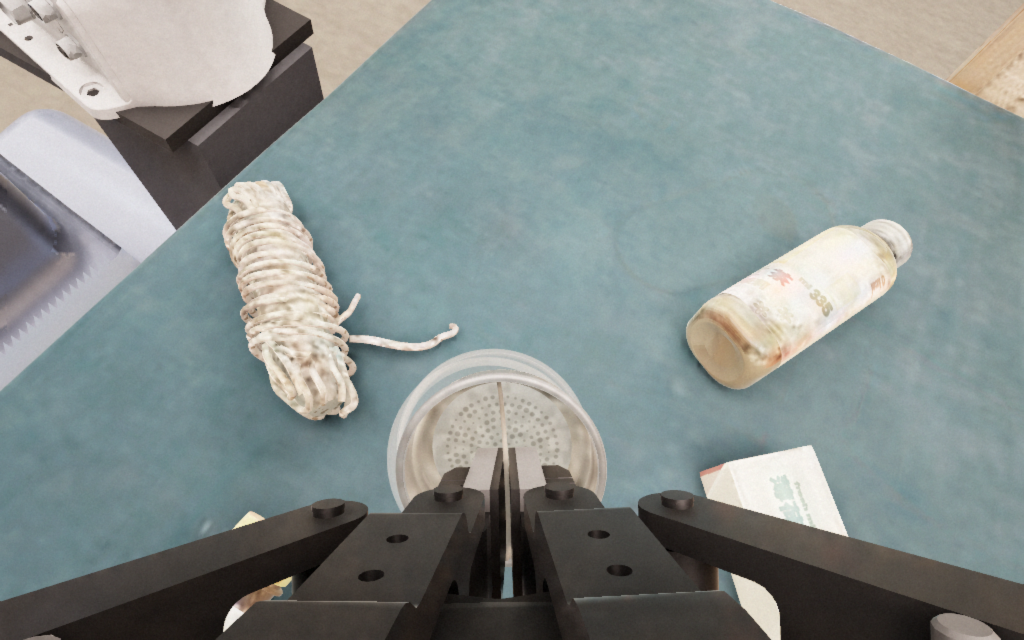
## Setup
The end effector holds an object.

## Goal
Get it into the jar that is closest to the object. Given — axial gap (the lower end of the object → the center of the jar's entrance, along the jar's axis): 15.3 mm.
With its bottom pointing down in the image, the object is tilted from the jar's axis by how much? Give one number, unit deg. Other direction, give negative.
-38.1

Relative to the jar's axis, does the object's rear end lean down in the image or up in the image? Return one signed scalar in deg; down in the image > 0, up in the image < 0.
+38.1
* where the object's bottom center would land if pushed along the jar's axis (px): (496, 458)
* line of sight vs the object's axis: 25.6°

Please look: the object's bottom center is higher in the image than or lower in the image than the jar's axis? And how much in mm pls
lower, 6.4 mm
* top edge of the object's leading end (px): (501, 371)
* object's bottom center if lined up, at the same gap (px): (502, 424)
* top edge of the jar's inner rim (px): (497, 354)
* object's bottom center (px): (502, 447)

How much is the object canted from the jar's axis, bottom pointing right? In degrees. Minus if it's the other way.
+5.7
